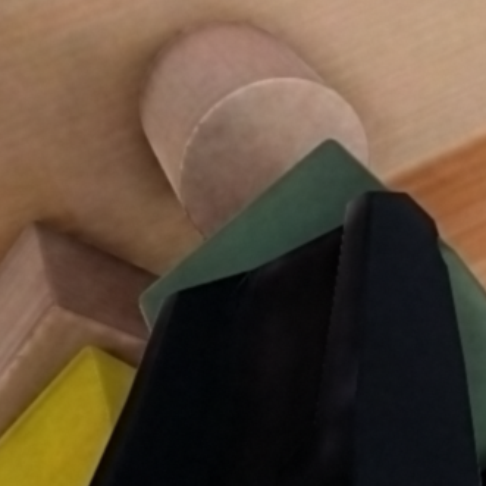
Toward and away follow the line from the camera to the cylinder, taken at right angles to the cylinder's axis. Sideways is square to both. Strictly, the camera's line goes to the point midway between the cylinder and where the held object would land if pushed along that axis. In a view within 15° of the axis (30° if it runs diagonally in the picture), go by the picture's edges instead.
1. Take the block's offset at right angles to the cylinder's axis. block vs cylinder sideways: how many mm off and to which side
6.2 mm, left
